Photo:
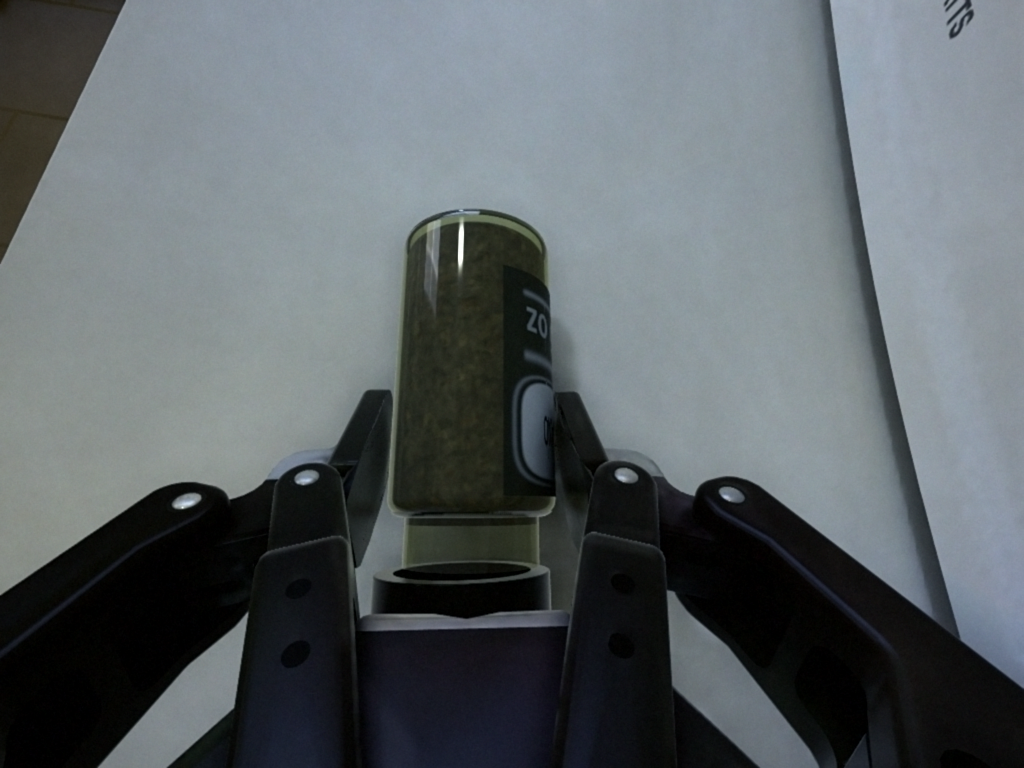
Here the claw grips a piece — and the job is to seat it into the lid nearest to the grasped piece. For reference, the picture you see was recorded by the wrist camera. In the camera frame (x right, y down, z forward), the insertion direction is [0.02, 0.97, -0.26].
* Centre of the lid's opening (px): (462, 570)
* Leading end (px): (471, 564)
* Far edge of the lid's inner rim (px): (463, 562)
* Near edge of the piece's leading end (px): (472, 573)
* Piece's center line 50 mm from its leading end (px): (474, 375)
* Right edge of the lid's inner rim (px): (531, 568)
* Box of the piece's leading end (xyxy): [402, 557, 538, 573]
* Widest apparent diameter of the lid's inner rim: 138 px
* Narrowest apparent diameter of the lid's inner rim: 18 px
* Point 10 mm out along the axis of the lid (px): (463, 529)
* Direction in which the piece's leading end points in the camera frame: [0.01, 0.96, -0.26]
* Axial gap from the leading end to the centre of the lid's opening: 1.5 mm
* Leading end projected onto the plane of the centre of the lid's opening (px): (471, 570)
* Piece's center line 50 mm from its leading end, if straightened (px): (472, 375)
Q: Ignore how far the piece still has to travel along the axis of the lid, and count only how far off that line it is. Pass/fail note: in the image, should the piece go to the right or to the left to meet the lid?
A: To the left
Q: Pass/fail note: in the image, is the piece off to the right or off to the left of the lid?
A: Off to the right
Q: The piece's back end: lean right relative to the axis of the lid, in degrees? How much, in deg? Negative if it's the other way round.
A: 0.7
